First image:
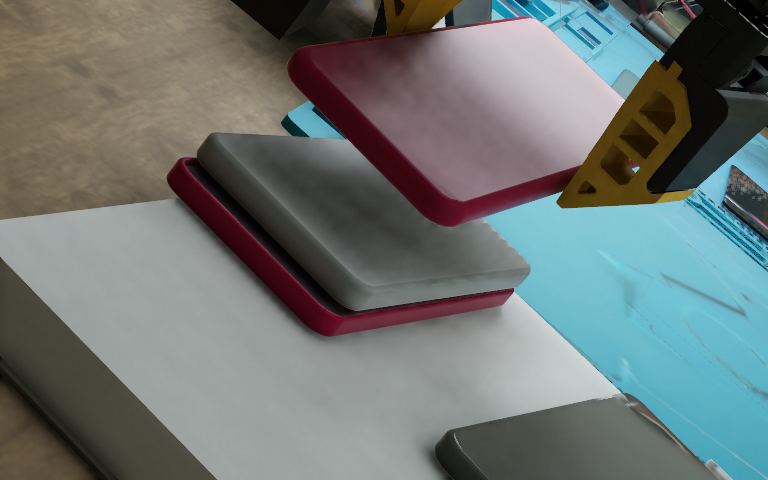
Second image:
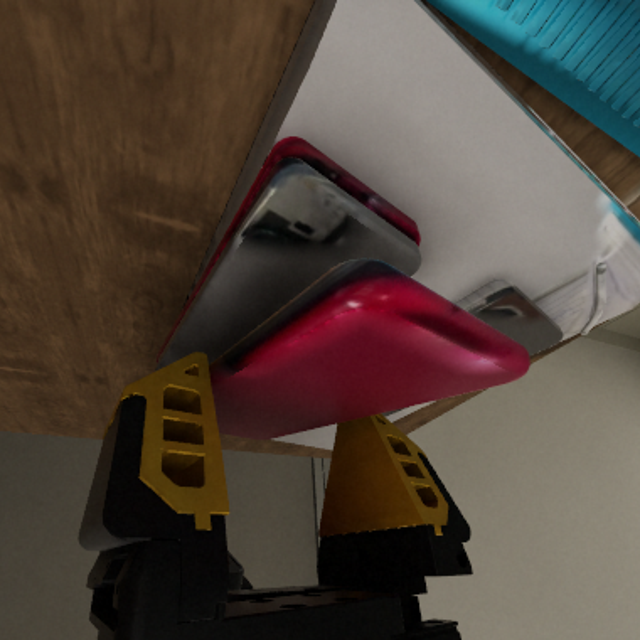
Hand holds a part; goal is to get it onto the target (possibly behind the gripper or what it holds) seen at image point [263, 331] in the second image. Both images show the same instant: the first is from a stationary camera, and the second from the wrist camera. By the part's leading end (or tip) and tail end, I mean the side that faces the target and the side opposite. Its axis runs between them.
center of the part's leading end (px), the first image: (484, 120)
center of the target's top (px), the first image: (388, 205)
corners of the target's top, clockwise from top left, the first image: (205, 128), (404, 139), (538, 269), (367, 292)
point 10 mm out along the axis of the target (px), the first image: (407, 182)
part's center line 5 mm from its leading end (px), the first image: (493, 108)
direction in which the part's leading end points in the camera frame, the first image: [-0.53, 0.70, 0.47]
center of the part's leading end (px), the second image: (285, 386)
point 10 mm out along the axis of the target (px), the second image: (263, 348)
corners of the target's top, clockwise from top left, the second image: (285, 164), (430, 264), (254, 401), (153, 375)
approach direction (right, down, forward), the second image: [-0.02, -0.90, 0.44]
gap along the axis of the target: 38 mm
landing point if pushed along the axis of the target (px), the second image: (283, 314)
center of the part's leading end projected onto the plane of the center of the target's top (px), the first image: (411, 208)

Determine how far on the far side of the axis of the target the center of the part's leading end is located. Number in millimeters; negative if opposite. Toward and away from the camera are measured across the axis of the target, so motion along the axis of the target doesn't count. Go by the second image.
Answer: -12

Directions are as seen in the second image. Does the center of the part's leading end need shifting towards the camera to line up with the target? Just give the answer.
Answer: no

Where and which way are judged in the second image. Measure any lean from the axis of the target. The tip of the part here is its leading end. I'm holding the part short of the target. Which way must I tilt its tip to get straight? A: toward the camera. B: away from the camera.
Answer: B

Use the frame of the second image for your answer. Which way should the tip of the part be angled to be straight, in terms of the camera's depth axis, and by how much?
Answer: Away from the camera, 10°

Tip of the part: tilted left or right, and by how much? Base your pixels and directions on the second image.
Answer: Right by 5°

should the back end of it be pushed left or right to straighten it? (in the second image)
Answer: right
